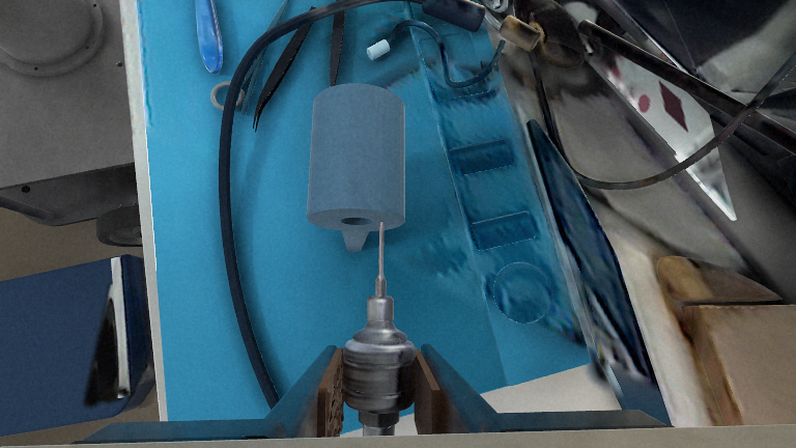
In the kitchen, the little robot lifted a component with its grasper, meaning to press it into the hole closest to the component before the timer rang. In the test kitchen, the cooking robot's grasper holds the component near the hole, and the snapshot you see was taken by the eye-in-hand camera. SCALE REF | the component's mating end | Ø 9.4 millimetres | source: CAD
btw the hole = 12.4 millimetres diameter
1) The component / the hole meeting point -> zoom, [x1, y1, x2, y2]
[320, 160, 480, 320]
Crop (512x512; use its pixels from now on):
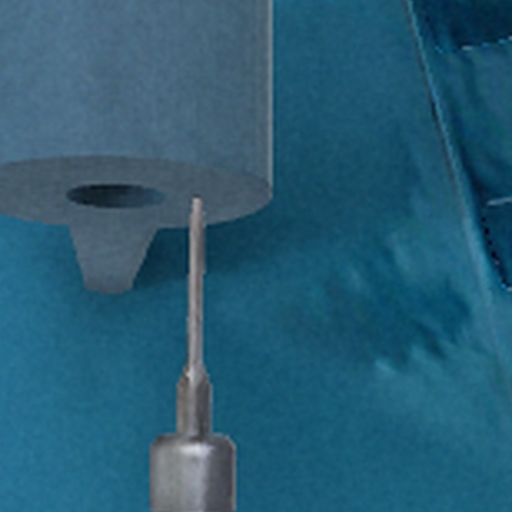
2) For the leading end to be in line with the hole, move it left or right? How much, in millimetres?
Left, 9 mm
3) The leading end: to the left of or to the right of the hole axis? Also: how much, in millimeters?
Right, 9 mm
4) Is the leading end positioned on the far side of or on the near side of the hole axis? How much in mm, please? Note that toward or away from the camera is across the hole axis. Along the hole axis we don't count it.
Near side, 13 mm
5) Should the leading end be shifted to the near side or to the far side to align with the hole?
Far side
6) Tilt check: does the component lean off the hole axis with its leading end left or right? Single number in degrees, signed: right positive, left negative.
0
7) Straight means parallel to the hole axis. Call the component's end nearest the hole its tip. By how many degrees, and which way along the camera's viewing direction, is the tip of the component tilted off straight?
8° toward the camera
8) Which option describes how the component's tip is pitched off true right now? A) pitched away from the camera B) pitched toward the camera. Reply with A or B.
B
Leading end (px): (197, 195)
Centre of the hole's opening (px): (115, 196)
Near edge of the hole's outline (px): (114, 184)
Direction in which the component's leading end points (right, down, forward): [0.01, -1.00, 0.09]
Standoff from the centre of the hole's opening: 3 mm
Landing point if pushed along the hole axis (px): (197, 171)
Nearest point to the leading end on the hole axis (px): (115, 219)
